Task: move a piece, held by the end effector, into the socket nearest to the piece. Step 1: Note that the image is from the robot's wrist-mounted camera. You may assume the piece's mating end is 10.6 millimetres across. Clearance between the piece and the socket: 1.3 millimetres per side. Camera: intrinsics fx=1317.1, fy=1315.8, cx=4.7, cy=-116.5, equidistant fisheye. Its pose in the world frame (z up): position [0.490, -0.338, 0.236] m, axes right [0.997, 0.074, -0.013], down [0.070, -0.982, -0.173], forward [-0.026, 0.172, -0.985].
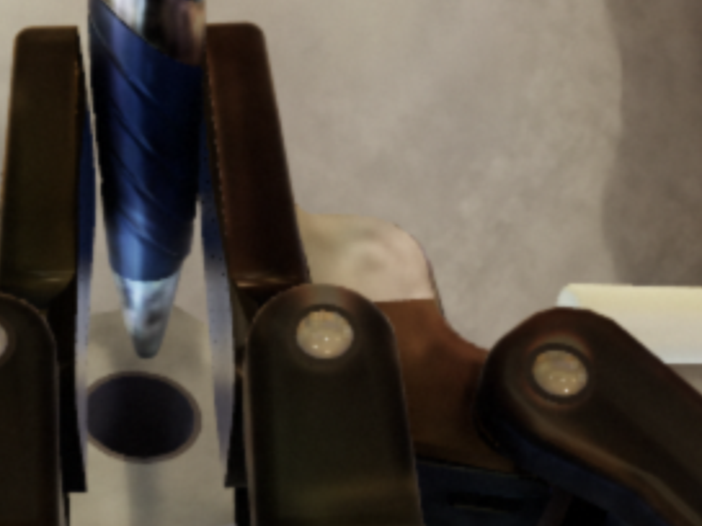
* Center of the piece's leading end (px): (146, 350)
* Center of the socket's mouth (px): (138, 415)
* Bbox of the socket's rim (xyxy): [81, 376, 194, 457]
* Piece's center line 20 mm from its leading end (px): (148, 223)
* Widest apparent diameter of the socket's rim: 113 px
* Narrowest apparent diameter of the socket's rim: 81 px
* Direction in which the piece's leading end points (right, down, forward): [0.05, 0.91, 0.41]
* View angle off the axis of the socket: 43°
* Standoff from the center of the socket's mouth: 4.2 mm
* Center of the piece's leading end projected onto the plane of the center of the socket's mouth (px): (142, 374)
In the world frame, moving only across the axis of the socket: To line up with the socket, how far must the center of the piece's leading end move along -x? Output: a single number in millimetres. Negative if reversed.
0.6
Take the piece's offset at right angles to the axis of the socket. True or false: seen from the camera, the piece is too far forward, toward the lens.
False
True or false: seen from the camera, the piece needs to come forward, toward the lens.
True
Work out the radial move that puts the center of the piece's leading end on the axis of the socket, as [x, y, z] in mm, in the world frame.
[-0.6, -4.0, 5.8]
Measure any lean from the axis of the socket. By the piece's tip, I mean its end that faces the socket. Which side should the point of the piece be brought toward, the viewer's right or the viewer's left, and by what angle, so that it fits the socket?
The viewer's left, 6°
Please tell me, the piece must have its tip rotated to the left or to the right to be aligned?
To the left.
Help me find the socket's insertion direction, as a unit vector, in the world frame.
[0.00, -0.82, -0.57]
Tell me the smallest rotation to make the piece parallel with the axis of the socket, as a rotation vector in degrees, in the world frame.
[0, 3, -5]
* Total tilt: 6°
